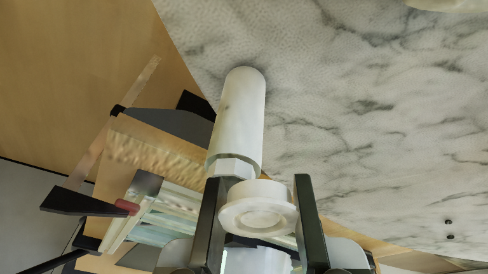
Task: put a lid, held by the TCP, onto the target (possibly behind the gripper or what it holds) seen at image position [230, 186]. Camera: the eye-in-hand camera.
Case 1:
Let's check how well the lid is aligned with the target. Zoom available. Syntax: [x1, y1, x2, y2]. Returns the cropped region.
[170, 74, 370, 274]
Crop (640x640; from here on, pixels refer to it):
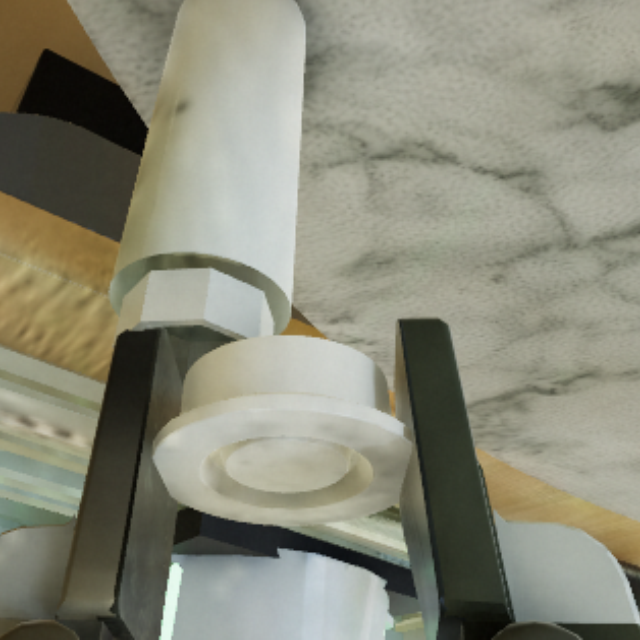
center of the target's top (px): [192, 359]
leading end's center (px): [284, 390]
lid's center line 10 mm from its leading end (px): [285, 459]
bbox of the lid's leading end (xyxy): [184, 333, 387, 436]
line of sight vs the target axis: 62°
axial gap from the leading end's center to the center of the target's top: 4 mm
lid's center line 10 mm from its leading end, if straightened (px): [280, 460]
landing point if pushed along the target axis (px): [286, 365]

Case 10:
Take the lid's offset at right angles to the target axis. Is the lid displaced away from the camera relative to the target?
No

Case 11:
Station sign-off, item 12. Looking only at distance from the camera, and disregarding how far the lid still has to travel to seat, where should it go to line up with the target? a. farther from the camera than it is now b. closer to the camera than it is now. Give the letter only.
a

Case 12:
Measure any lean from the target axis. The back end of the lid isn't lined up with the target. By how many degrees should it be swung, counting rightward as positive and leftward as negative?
-3°

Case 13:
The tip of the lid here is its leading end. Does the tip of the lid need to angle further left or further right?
Further right

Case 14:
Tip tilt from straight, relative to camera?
3° away from the camera.

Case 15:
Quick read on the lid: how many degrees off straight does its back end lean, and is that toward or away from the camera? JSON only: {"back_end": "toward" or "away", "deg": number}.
{"back_end": "toward", "deg": 3}
